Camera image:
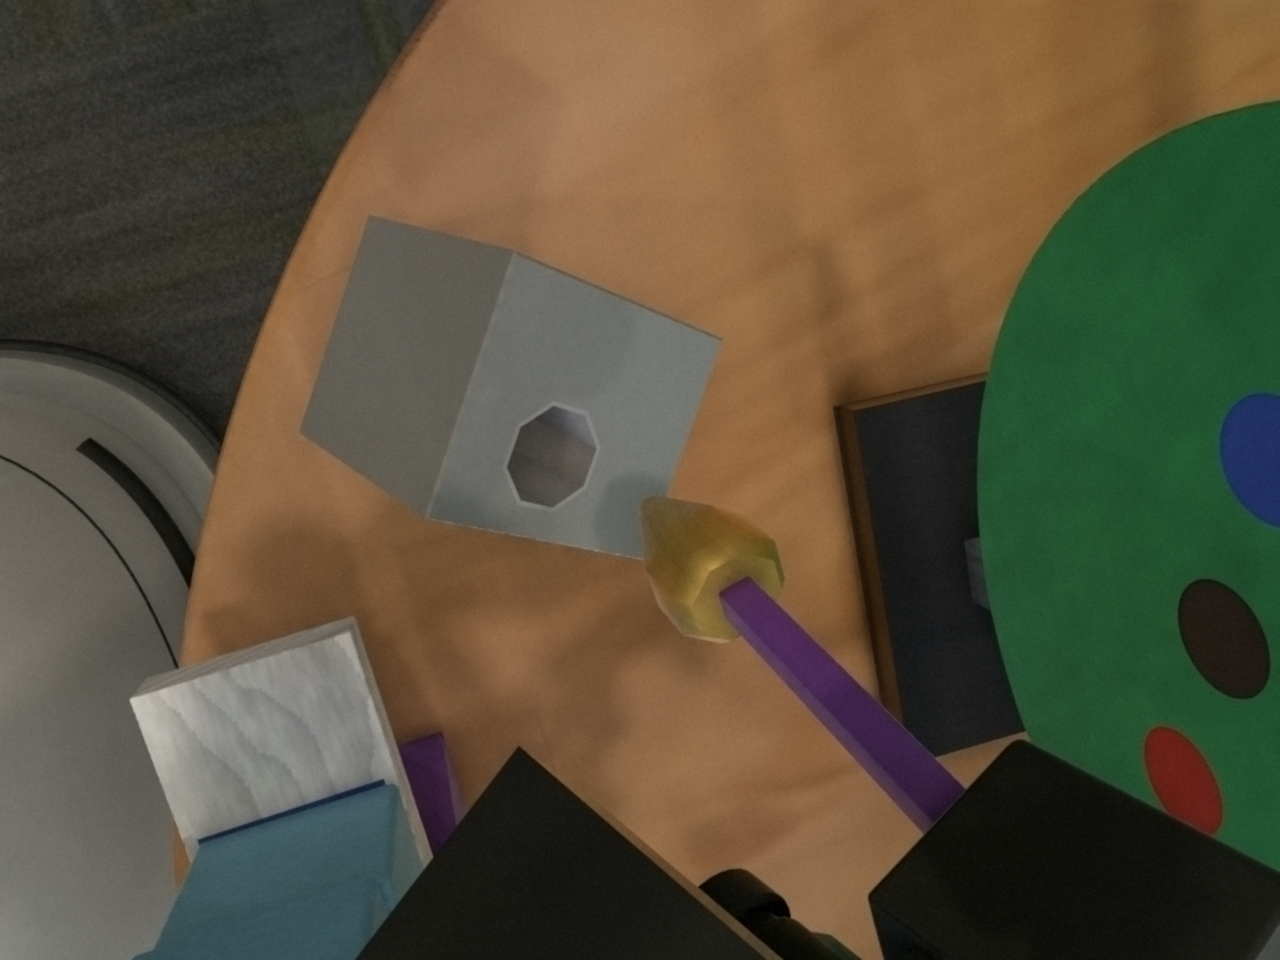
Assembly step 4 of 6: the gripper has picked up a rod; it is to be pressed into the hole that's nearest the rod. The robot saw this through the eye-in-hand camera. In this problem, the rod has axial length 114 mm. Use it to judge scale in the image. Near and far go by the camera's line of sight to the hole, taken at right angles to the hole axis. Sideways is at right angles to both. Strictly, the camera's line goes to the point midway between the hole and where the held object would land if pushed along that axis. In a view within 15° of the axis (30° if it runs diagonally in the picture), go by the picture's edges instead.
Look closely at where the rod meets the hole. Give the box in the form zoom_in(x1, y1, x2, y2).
zoom_in(330, 30, 1090, 790)
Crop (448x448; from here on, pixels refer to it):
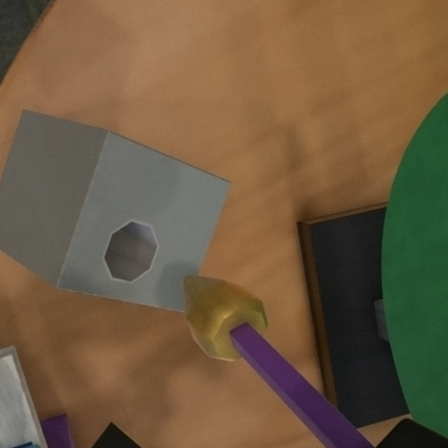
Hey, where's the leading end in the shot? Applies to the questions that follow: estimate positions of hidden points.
(188, 281)
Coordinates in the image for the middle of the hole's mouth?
(131, 252)
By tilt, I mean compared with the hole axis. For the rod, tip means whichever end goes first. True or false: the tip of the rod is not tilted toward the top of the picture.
False
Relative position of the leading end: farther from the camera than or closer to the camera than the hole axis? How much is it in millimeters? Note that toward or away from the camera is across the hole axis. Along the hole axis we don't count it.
farther, 0.5 mm
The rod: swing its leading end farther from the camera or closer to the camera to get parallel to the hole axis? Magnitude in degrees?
closer, 9 degrees
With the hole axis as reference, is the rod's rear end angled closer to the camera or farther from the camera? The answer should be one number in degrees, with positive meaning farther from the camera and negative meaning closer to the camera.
-9
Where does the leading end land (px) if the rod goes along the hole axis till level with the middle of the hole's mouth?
(132, 253)
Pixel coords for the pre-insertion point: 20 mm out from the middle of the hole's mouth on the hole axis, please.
(184, 278)
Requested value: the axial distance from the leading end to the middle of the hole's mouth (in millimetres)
20.8 mm
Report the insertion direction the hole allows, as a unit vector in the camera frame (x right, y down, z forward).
[-0.62, -0.29, 0.73]
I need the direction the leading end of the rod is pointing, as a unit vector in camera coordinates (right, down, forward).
[-0.41, -0.41, 0.81]
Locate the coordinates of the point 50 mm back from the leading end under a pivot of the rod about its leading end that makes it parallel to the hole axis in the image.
(399, 385)
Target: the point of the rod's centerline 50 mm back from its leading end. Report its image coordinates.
(337, 434)
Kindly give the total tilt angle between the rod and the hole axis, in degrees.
15 degrees
